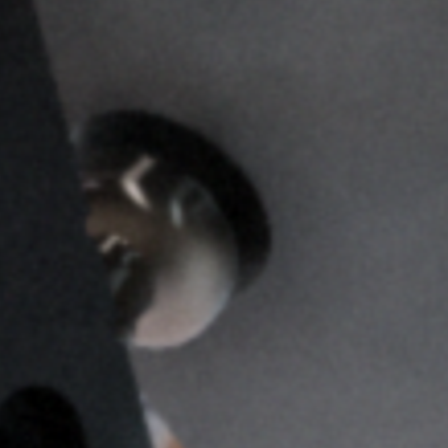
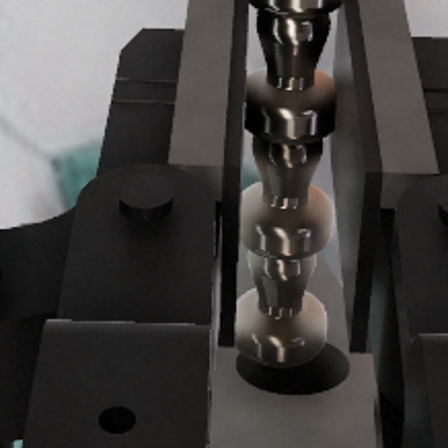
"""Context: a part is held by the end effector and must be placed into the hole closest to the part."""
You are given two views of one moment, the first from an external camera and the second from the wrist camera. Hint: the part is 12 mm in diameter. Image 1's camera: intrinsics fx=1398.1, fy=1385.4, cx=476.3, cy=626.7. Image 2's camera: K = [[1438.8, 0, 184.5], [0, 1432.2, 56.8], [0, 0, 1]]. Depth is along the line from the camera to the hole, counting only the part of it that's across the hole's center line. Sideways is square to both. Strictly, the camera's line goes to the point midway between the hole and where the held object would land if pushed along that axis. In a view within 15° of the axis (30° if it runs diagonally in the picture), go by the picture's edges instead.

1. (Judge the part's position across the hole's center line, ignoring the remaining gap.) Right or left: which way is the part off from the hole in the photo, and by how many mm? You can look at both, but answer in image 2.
Left, 1.9 mm
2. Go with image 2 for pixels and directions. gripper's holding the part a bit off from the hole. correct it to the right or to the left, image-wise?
to the right
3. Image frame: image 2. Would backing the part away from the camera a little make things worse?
No
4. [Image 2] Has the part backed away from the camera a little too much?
No
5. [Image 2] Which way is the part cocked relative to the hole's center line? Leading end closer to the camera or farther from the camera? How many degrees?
7° farther
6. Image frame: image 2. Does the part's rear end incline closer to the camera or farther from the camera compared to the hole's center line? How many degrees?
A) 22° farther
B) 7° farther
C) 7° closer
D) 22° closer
C
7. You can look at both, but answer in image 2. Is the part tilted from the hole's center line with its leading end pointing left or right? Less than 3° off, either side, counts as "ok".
ok
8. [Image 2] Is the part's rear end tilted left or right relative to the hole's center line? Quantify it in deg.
1° right
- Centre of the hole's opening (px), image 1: (166, 210)
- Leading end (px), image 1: (159, 227)
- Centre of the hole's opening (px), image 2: (292, 364)
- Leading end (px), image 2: (278, 343)
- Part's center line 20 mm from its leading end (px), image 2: (284, 208)
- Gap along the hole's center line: 3.9 mm
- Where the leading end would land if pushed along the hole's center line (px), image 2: (277, 370)
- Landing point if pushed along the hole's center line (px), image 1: (184, 190)
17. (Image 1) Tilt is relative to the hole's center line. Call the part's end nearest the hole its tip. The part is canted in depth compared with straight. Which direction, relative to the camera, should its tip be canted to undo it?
Toward the camera
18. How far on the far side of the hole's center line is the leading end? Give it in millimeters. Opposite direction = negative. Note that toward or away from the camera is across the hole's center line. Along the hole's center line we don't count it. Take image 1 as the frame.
-2.5
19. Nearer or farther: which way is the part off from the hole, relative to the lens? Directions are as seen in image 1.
Nearer
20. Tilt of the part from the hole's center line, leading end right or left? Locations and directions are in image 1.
Right
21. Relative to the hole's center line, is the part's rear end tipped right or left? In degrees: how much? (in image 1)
6° left
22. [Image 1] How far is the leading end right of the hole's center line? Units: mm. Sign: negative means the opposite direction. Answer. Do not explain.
+0.3
